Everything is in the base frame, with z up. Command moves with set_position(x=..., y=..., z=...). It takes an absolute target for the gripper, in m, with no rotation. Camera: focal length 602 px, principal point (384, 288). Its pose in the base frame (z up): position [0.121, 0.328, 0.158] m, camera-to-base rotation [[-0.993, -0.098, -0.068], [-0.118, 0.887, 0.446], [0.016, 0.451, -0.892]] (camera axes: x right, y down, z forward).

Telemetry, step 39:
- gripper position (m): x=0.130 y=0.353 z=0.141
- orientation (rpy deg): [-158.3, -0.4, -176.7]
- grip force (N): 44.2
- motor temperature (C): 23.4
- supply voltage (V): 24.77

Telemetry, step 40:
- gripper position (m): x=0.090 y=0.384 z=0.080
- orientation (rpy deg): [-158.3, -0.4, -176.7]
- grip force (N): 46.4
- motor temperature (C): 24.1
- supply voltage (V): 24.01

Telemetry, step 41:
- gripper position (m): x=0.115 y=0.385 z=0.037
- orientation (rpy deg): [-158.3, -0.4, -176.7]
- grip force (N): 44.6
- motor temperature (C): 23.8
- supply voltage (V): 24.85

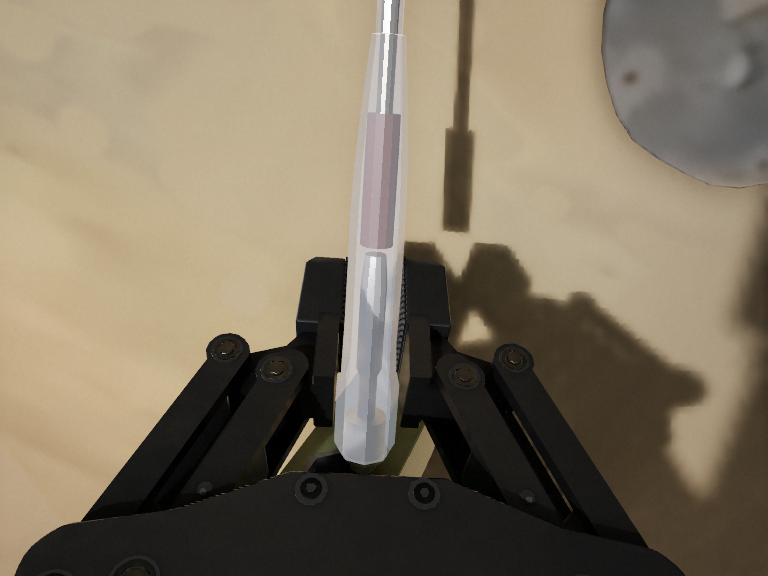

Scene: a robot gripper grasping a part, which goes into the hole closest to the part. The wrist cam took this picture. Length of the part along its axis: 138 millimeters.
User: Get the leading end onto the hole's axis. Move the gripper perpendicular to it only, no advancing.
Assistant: set_position(x=0.121, y=0.385, z=0.039)
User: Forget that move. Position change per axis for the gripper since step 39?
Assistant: x=-0.015 y=0.032 z=-0.104
